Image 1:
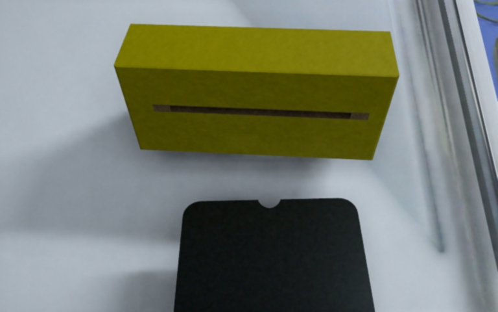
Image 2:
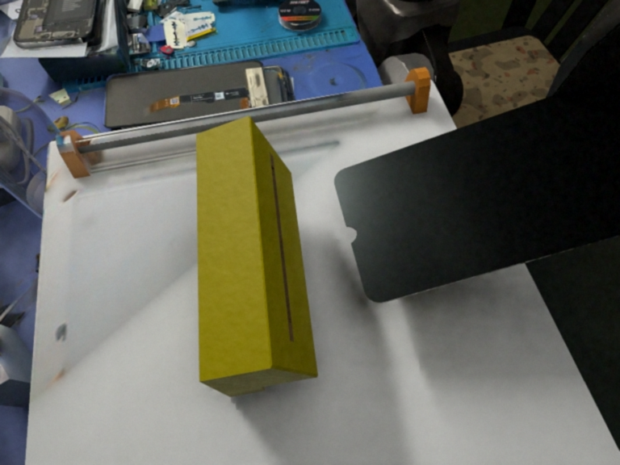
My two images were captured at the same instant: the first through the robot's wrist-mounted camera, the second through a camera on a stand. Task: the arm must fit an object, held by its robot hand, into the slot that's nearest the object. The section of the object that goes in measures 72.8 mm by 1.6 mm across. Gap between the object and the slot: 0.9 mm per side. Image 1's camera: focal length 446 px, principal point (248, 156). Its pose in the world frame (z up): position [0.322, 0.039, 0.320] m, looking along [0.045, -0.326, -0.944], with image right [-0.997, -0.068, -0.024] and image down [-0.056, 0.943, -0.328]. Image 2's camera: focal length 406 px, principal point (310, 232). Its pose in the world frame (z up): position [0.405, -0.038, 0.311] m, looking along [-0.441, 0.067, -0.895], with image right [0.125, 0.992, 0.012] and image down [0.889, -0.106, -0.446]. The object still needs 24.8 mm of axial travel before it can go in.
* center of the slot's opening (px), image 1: (259, 112)
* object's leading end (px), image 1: (269, 200)
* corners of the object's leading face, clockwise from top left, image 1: (190, 201), (348, 197), (347, 199), (191, 203)
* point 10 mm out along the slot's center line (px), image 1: (258, 130)
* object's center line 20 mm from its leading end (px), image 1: (270, 243)
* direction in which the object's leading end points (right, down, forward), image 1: [-0.01, -0.80, 0.60]
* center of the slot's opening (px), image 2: (280, 237)
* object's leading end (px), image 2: (348, 235)
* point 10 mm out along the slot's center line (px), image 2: (302, 232)
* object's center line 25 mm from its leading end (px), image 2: (398, 219)
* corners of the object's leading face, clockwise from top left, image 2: (332, 177), (332, 179), (367, 301), (366, 300)
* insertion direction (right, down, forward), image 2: [-0.94, 0.25, 0.24]
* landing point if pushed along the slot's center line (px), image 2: (301, 247)
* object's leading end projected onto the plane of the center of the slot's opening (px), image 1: (271, 155)

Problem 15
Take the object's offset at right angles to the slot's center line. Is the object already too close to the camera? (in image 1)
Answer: No

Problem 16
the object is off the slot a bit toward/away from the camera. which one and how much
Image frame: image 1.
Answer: away, 28 mm

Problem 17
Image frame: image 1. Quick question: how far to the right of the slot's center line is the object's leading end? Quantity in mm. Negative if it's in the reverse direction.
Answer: 6

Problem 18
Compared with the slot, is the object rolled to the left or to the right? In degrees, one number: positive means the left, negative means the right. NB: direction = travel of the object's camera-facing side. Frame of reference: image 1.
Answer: 1.1

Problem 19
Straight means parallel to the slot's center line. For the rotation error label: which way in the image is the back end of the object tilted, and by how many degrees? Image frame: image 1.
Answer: Right, 4.5°

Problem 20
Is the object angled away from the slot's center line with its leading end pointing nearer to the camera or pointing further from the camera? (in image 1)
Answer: nearer

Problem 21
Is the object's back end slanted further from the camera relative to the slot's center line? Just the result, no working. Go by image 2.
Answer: yes

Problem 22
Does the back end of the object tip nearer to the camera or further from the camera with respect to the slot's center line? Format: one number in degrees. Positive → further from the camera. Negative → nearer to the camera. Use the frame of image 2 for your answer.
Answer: 3.9
